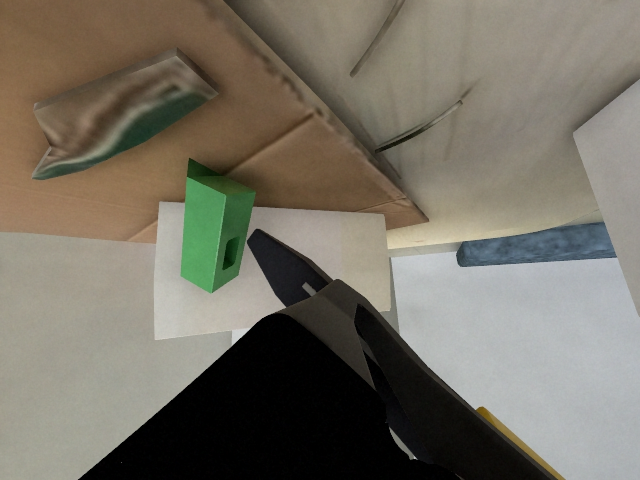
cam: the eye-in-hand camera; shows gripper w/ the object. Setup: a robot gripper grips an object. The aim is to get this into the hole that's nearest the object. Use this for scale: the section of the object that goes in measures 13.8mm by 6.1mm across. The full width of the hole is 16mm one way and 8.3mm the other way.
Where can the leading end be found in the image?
[252, 234]
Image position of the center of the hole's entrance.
[231, 253]
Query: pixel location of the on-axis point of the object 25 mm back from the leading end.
[291, 274]
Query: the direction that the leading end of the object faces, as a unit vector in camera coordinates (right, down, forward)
[-0.72, -0.65, 0.26]
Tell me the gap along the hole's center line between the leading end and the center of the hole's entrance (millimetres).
6.6
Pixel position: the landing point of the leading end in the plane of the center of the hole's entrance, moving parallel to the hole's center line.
[239, 228]
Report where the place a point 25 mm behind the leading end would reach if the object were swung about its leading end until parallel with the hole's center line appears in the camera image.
[303, 260]
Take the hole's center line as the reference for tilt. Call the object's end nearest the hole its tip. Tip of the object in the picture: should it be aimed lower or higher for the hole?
lower
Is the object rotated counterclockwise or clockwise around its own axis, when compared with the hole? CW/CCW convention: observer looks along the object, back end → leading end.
Clockwise
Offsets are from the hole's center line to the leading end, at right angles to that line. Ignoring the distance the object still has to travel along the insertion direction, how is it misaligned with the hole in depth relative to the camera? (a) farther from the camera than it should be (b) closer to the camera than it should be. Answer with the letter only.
b
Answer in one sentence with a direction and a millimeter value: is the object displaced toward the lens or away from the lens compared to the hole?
It is displaced 4.6 mm toward the lens.
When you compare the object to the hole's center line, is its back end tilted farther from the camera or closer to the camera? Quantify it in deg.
2.3° closer
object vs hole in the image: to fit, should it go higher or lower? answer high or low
low
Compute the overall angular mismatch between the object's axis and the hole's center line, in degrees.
17.4
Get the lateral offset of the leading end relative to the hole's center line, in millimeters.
12.2
